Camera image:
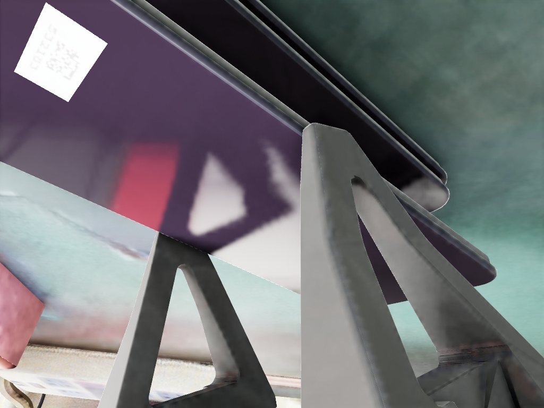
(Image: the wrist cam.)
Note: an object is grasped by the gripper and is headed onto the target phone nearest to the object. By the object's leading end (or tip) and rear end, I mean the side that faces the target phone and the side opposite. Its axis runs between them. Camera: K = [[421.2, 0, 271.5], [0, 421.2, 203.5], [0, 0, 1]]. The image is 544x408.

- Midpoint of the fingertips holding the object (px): (234, 187)
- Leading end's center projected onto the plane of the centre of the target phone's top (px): (273, 135)
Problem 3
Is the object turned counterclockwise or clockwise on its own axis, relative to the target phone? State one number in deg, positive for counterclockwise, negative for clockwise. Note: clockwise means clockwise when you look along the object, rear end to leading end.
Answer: -1
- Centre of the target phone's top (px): (243, 137)
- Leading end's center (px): (263, 195)
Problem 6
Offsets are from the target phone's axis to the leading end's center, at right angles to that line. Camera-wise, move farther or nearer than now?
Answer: Farther
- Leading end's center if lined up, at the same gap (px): (229, 196)
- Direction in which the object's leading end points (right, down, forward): [0.12, -0.84, 0.53]
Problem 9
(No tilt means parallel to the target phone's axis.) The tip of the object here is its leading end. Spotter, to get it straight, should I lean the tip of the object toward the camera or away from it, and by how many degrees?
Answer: Away from the camera, 6°
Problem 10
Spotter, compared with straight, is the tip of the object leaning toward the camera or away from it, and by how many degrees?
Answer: Toward the camera, 6°
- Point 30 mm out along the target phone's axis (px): (229, 199)
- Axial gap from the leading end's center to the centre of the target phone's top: 0.029 m
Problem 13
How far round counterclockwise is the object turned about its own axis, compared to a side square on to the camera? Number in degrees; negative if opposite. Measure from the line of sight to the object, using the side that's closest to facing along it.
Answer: -35
